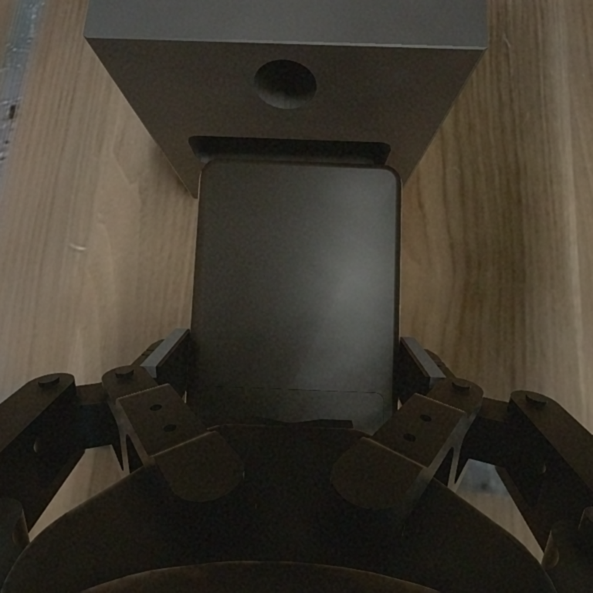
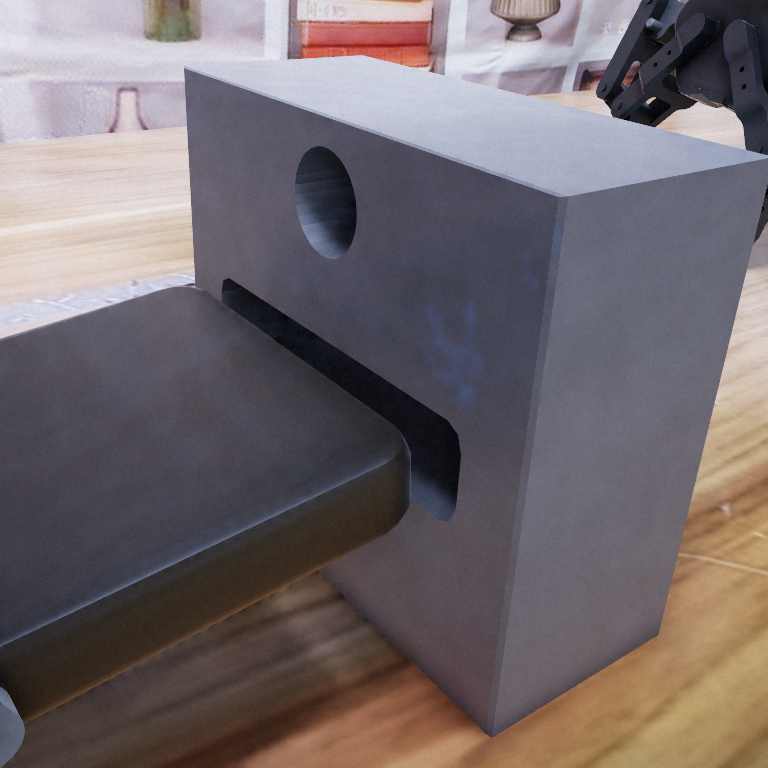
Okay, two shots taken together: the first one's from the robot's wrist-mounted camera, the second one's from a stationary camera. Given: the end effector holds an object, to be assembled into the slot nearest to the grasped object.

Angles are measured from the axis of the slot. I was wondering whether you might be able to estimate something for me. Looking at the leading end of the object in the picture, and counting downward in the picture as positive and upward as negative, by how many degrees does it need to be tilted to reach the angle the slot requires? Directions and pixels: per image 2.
+5°
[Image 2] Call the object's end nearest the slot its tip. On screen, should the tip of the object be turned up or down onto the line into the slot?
down
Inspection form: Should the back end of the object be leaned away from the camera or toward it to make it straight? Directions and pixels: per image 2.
The back end should be leaned 3° toward the camera.
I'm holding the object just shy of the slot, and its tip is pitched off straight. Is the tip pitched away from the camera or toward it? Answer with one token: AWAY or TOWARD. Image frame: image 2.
TOWARD
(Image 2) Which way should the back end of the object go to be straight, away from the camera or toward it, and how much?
Toward the camera, 3 degrees.
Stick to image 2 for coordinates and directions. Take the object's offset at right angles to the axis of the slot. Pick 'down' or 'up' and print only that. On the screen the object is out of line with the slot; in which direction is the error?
up
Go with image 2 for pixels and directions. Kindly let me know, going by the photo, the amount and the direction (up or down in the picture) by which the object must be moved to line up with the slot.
Down, 2.4 mm
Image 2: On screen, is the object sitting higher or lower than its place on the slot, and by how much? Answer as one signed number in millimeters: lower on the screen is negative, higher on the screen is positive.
+2.4 mm
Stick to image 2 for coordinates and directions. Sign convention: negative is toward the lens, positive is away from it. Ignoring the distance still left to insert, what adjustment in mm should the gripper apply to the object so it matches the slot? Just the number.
8.6
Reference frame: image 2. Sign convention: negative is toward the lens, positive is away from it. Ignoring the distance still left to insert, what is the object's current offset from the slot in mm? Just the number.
-8.6
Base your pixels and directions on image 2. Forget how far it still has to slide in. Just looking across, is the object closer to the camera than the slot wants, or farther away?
closer
